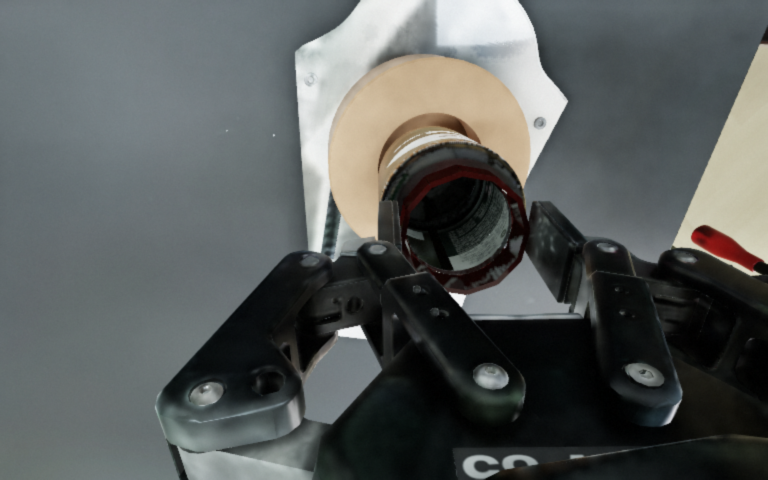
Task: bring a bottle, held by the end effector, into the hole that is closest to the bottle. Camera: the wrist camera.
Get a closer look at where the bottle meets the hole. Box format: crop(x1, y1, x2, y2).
crop(280, 30, 580, 330)
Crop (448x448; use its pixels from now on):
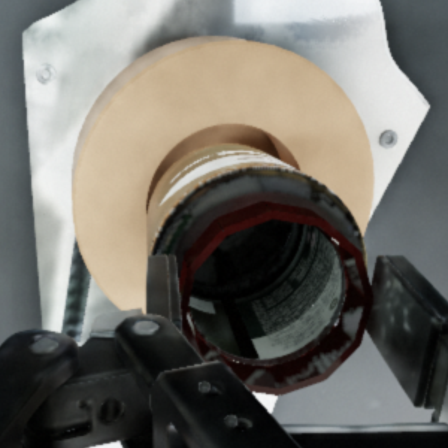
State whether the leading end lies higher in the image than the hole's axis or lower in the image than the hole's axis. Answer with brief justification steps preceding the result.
Leading end at (223, 221), hole at (226, 206)
Gap along the axis ≈ 6.2 mm
Pushed straight in, it lands at (220, 217)
Its miss has a component of 10.7 px down in the image
Scale that way ≈ 2.32 px/mm
Offset = 10.7 / 2.32 = 4.6 mm
Final answer: lower
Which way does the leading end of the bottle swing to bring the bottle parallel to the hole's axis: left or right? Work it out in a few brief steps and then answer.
Leading end at (223, 221)
50 mm back along its center line: (240, 249)
If it were straight, that would be at (254, 265)
The difference has a component of 14.5 px left
At about 2.86 px/mm, that's 14.5 / 2.86 = 5.1 mm
Its rear end leans asin(5.1 / 50) = 6° that way, so its leading end points right
Final answer: left
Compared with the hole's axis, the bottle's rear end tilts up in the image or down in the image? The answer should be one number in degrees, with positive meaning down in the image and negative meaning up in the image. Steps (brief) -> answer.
Leading end at (223, 221)
50 mm back along its center line: (240, 249)
If it were straight, that would be at (254, 265)
The difference has a component of 15.5 px up in the image
At about 2.76 px/mm, that's 15.5 / 2.76 = 5.6 mm
Its rear end leans asin(5.6 / 50) = 6° that way, so its leading end points down in the image
Final answer: -6
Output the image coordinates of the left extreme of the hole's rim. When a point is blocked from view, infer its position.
(146, 209)
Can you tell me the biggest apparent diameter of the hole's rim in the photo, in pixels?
164
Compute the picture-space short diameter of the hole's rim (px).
151
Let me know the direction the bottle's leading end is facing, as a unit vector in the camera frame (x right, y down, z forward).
[-0.02, -0.32, 0.95]
